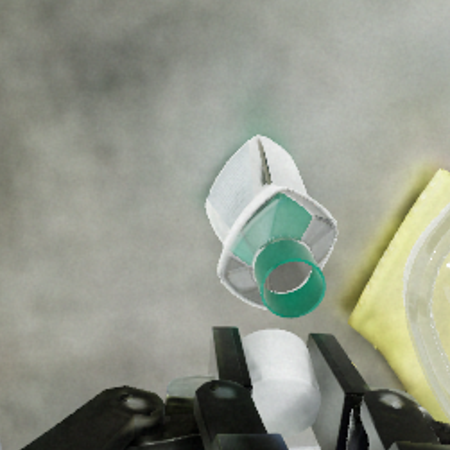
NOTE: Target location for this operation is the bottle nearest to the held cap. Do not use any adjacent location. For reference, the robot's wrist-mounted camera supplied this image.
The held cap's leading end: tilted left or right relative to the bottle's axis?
Right
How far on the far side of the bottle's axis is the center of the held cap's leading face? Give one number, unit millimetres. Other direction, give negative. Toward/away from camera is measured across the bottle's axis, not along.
7
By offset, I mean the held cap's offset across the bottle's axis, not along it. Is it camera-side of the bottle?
No.
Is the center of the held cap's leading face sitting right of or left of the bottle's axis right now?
Left
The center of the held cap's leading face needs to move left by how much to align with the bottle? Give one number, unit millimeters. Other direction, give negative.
-14
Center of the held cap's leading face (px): (268, 360)
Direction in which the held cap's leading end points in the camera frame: [-0.03, -0.55, 0.83]
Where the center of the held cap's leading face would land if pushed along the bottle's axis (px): (258, 323)
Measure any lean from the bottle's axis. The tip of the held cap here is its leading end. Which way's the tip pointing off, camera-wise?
Toward the camera.
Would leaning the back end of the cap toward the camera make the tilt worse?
No
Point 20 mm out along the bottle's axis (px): (306, 319)
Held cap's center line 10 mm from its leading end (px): (273, 386)
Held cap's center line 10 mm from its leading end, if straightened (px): (273, 381)
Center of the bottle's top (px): (293, 289)
